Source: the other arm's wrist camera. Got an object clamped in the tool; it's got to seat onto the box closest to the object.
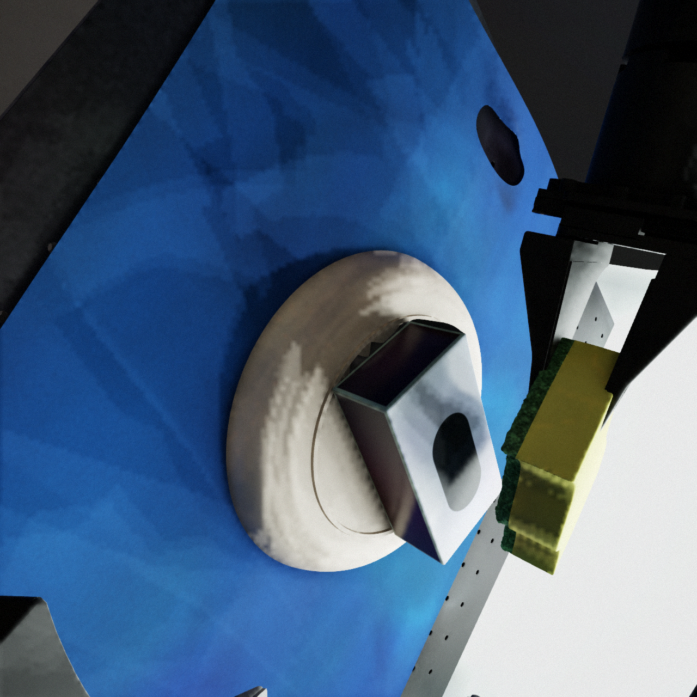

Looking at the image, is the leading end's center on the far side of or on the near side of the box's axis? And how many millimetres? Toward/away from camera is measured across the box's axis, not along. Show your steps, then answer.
Leading end at (525, 447), box at (455, 456)
Gap along the axis ≈ 30.2 mm
Pushed straight on, it lands at (474, 427)
Its miss has a component of 7.5 px to the far side
Scale that way ≈ 1.01 px/mm
Offset = 7.5 / 1.01 = 7.4 mm
=> far side, 7.4 mm
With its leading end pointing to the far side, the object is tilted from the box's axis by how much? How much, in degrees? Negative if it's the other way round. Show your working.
If it were straight, the object would be seen about 65° from end-on
It's seen about 80° from end-on
Its back end leans 80 - 65 = 15° to the far side, so its leading end points to the near side
=> -15
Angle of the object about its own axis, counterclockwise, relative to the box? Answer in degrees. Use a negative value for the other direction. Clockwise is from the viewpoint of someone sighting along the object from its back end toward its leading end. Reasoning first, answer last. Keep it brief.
Across its leading end, its midline runs from (492, 510) to (554, 391)
Matched to the box, that would run from (493, 505) to (553, 397)
So it's rolled about 7° counterclockwise
=> 7
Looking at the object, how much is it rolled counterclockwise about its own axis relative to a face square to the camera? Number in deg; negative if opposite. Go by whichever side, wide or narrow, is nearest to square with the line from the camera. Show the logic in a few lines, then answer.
Across its leading end, its midline runs from (492, 510) to (554, 391)
Square to the camera, that would run from (497, 518) to (553, 376)
So it's rolled about 30° clockwise
=> -30
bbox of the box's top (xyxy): [386, 332, 504, 567]
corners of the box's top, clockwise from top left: (386, 411), (467, 332), (504, 488), (443, 567)
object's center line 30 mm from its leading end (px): (588, 473)
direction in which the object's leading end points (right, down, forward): [-0.80, -0.30, 0.51]
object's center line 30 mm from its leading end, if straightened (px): (585, 470)
